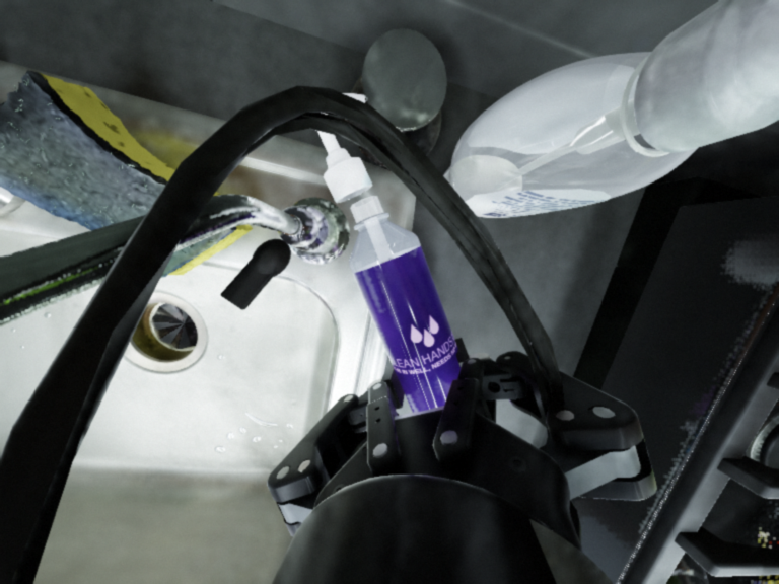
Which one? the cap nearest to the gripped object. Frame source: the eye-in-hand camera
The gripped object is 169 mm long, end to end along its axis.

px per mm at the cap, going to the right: 1.7
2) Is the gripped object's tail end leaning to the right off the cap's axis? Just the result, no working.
no
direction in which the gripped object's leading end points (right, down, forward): [-0.37, -0.91, -0.19]
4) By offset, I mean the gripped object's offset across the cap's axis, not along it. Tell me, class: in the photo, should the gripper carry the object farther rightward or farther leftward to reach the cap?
It should carry it farther leftward.
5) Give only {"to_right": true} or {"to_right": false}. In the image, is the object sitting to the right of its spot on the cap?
{"to_right": true}
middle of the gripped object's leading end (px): (363, 202)
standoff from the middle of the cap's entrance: 6 mm
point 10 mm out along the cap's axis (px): (361, 210)
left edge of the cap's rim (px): (338, 201)
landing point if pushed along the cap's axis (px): (359, 192)
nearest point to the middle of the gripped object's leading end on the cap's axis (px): (358, 203)
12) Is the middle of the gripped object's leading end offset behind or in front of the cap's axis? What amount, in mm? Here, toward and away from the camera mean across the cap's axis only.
Unclear from this view: somewhere between 2 mm in front and 16 mm behind. A closer look or another angle would help.
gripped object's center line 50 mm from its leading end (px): (393, 276)
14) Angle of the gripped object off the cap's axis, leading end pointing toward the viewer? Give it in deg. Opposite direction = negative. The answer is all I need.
-6
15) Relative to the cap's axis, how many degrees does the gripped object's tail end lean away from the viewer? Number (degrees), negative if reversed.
-6
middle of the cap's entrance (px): (354, 194)
